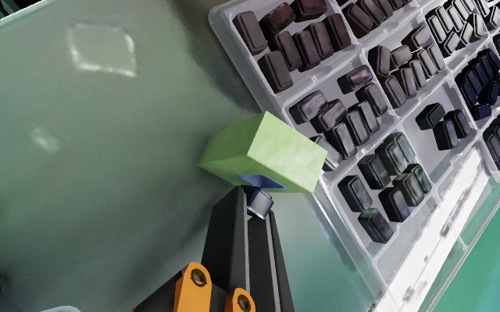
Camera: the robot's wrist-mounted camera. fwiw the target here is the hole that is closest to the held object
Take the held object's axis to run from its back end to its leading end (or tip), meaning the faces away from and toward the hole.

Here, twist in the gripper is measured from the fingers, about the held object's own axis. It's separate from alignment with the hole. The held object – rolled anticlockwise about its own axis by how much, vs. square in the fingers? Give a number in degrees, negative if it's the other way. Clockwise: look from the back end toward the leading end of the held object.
1
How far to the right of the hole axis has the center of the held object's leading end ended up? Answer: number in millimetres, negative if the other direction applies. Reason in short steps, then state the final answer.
Leading end at (256, 190), hole at (260, 182)
Gap along the axis ≈ 4.1 mm
Pushed straight in, it lands at (258, 184)
Its miss has a component of 0.6 px to the left
Scale that way ≈ 1.78 px/mm
Offset = 0.6 / 1.78 = 0.3 mm
Answer: -0.3
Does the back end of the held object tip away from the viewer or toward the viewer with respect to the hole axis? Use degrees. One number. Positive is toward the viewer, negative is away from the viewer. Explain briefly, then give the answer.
If it were straight, the held object would be seen about 79° from end-on
It's seen about 78° from end-on
Its back end leans 79 - 78 = 1° toward the viewer, so its leading end points away from the viewer
Answer: 1
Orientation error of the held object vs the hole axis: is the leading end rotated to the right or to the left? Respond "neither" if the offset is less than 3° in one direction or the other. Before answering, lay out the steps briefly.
Leading end at (256, 190)
10 mm back along its center line: (247, 205)
If it were straight, that would be at (249, 206)
The difference has a component of 2.7 px to the left
At about 1.79 px/mm, that's 2.7 / 1.79 = 1.5 mm
Its back end leans asin(1.5 / 10) = 9° that way, so its leading end points to the right
Answer: right
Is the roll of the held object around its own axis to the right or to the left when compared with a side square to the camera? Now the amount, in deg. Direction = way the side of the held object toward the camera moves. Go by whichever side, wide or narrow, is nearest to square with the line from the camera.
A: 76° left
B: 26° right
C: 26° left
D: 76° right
B
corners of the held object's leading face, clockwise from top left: (240, 184), (259, 186), (273, 197), (253, 193)
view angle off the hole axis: 77°
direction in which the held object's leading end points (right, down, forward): [0.51, -0.81, 0.28]
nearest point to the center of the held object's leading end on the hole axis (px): (257, 188)
